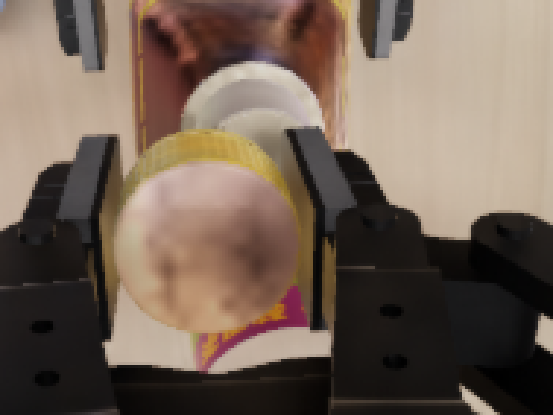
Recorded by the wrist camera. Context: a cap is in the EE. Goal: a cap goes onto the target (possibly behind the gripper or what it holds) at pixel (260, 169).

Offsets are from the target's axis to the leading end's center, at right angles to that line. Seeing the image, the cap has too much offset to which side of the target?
The left
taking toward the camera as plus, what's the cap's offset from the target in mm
-2.6 mm
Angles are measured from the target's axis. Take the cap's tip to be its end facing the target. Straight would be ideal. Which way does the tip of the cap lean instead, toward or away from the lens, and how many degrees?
Away from the lens, 9.0°
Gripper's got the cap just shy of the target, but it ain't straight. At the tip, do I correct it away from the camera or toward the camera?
Toward
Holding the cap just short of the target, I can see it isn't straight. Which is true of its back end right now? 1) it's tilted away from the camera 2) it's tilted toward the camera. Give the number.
2
